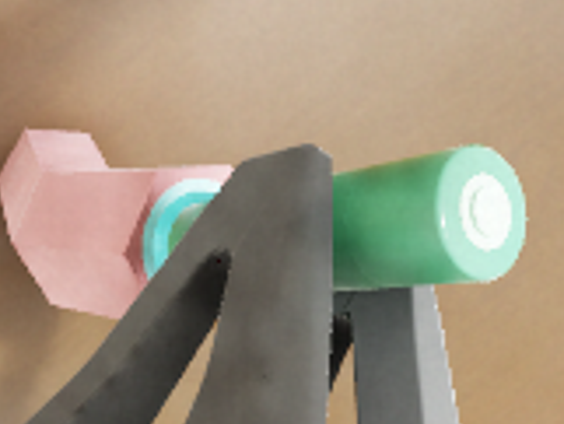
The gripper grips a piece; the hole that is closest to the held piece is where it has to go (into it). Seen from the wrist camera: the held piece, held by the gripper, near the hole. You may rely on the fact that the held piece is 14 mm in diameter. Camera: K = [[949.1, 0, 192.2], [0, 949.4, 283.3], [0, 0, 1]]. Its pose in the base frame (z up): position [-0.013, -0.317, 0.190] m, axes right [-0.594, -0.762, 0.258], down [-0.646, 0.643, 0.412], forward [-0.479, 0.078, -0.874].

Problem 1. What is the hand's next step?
Swing the piece's rear end 8° toward the bottom of the picture, pivoting on its leading end. Shift the piece 2.5 mm to the far side. Then slide it straight in.
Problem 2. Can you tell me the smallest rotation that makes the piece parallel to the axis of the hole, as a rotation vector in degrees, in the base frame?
[-5, -5, -2]
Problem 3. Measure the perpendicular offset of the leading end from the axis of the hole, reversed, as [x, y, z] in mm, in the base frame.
[-1.6, -1.8, -0.9]
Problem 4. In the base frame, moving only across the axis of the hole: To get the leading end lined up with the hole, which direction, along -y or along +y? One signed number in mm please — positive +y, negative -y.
-1.8
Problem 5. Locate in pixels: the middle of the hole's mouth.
x=199, y=246
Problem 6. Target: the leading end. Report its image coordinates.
x=205, y=251
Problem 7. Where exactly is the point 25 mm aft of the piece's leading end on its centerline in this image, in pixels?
x=323, y=234
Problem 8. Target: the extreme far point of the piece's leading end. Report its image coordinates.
x=244, y=254
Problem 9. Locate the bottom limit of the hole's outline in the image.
x=194, y=301
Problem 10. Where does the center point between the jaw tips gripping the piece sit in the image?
x=331, y=183
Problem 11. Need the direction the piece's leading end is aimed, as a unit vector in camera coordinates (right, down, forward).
[-0.57, 0.05, 0.82]
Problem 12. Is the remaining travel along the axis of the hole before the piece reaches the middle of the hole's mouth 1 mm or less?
No
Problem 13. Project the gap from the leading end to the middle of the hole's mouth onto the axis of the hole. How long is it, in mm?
5.1 mm
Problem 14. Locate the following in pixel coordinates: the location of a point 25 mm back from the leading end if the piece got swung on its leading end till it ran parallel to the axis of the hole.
x=324, y=261
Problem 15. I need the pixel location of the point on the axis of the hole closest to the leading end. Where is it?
x=219, y=247
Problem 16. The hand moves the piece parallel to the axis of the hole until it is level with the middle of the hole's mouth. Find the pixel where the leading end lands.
x=185, y=249
